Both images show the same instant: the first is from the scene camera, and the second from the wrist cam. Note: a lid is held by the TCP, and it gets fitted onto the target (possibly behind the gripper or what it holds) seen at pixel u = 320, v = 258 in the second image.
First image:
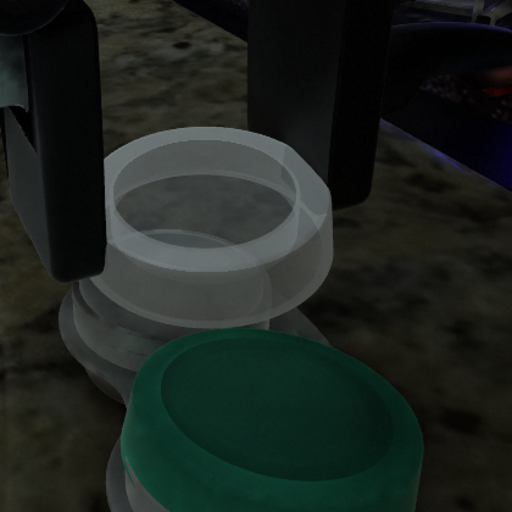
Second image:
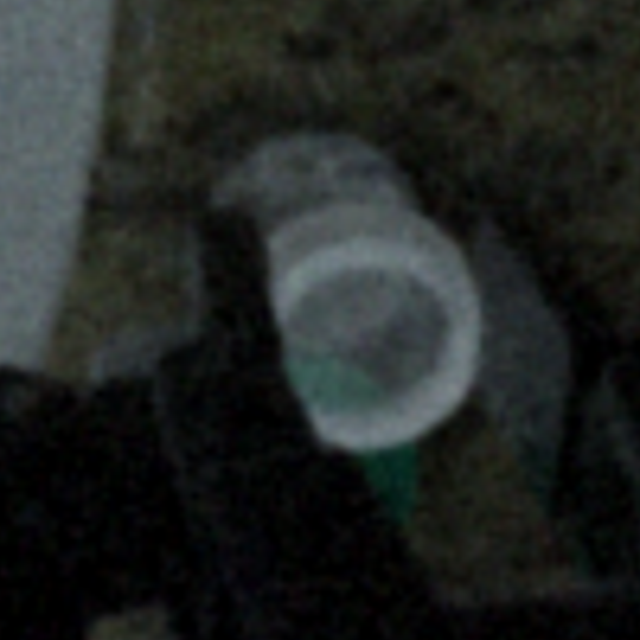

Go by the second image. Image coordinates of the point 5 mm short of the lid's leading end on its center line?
(360, 333)

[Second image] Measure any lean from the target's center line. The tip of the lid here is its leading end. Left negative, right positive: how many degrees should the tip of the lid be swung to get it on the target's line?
-4°

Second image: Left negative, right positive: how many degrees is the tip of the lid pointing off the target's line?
4°

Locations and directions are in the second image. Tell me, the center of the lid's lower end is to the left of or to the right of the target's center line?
right

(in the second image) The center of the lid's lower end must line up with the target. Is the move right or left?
left

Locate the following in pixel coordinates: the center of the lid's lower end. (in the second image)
(353, 315)

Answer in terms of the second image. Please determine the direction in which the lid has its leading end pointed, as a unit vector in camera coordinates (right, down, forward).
[-0.06, -0.35, 0.94]

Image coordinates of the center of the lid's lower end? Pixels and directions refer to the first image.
(201, 243)

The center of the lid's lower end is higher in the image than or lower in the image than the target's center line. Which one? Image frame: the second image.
lower

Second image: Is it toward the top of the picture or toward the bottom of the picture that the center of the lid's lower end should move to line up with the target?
up

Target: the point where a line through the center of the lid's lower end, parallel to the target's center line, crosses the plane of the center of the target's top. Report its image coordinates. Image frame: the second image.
(337, 291)

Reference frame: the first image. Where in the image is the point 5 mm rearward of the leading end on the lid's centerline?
(201, 214)

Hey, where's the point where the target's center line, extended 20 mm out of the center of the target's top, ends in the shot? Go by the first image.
(169, 155)

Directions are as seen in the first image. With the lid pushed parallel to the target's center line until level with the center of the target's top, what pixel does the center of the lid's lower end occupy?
(200, 295)

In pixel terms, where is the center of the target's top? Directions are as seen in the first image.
(169, 280)

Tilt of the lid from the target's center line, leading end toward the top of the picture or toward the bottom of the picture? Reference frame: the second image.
up

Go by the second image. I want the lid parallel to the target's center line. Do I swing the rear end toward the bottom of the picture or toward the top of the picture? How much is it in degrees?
6° up
